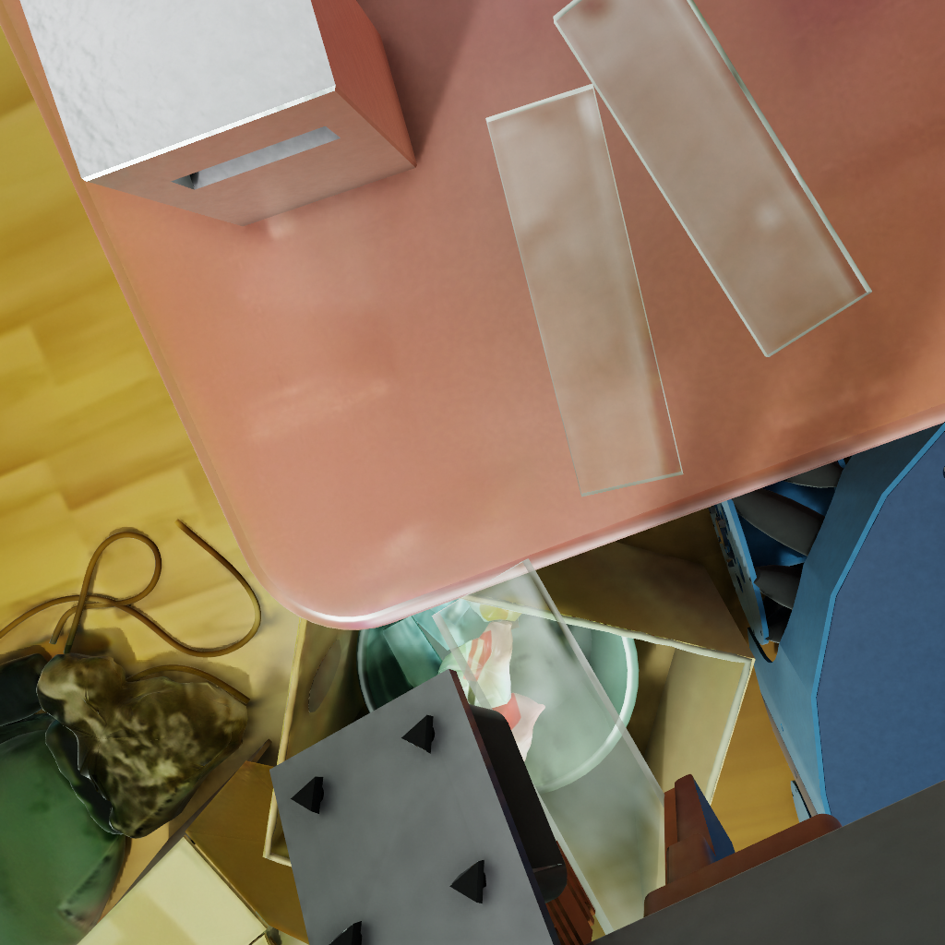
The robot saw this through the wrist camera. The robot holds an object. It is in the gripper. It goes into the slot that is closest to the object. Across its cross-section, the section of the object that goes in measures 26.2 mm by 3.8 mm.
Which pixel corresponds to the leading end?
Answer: [479, 587]

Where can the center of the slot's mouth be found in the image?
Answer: [256, 159]

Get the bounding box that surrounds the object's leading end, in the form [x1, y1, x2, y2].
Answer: [431, 558, 528, 615]

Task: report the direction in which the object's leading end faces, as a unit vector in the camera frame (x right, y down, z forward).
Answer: [-0.50, -0.85, 0.16]

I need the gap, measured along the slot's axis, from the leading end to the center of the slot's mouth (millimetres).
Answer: 96.0 mm

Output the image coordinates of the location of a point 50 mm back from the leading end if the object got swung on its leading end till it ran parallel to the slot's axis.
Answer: [538, 788]

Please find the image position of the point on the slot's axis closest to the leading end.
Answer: [402, 625]

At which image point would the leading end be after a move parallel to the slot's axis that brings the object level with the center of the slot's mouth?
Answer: [350, 149]

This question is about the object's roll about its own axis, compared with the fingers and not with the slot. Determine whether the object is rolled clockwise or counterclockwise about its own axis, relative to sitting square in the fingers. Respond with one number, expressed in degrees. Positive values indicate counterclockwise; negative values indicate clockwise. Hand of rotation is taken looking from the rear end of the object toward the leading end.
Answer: +11.7

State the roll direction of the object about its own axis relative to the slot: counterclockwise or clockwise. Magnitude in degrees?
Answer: Counterclockwise, 12.8 degrees

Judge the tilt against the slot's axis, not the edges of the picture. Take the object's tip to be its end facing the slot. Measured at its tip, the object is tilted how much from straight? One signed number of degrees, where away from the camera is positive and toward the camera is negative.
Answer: +19.2°

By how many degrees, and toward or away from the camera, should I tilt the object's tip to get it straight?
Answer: 19.2 degrees, toward the camera.

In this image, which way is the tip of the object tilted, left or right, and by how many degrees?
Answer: Left, 12.3 degrees

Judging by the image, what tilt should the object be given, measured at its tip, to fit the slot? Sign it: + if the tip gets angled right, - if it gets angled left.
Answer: 12.3°

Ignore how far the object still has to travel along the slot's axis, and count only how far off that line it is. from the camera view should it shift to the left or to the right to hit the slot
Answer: to the left

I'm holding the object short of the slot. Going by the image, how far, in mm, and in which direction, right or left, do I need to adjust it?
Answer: 18.1 mm, left

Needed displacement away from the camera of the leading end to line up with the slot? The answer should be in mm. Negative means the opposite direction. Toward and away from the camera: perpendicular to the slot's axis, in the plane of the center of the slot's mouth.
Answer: -9.2

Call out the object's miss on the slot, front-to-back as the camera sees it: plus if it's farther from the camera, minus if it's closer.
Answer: +9.2 mm

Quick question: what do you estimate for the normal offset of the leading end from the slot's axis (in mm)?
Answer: 20.3 mm
